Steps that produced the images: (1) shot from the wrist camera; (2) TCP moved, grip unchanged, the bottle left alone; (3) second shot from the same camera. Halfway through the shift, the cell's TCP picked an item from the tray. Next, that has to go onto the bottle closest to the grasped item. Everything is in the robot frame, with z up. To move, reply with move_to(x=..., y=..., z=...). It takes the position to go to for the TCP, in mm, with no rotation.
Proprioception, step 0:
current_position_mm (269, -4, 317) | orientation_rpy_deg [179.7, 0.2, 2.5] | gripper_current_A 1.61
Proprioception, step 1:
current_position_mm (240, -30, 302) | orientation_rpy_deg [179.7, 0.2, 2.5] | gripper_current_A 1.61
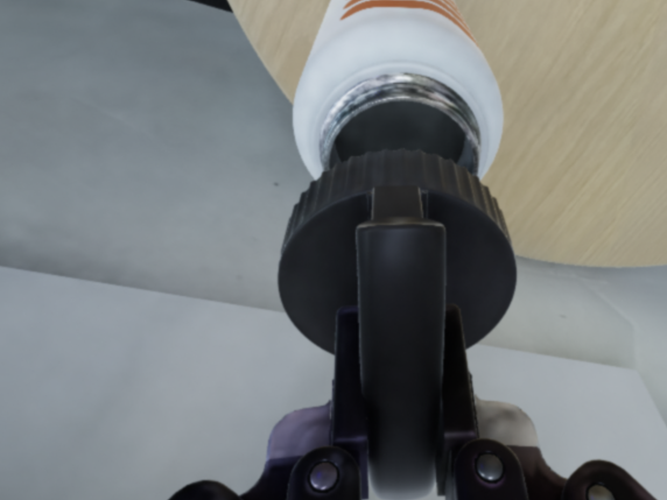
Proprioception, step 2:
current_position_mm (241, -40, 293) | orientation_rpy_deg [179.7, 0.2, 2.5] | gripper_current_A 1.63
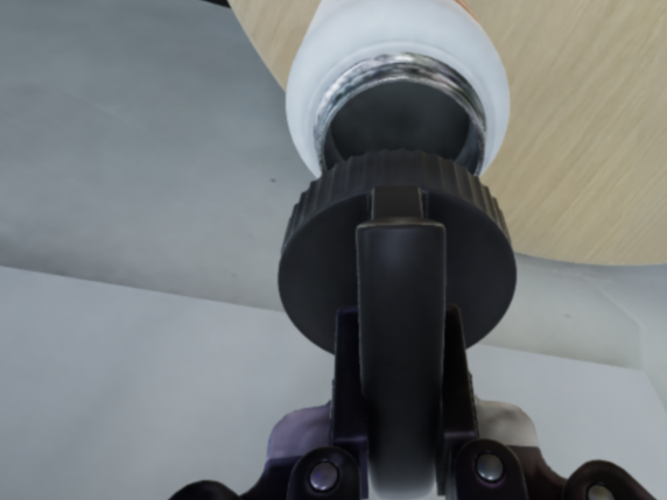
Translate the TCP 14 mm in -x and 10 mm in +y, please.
move_to(x=227, y=-30, z=293)
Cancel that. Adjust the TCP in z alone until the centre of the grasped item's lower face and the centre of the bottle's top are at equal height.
move_to(x=241, y=-40, z=266)
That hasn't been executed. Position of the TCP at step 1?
(240, -30, 302)
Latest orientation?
[179.7, 0.2, 2.5]
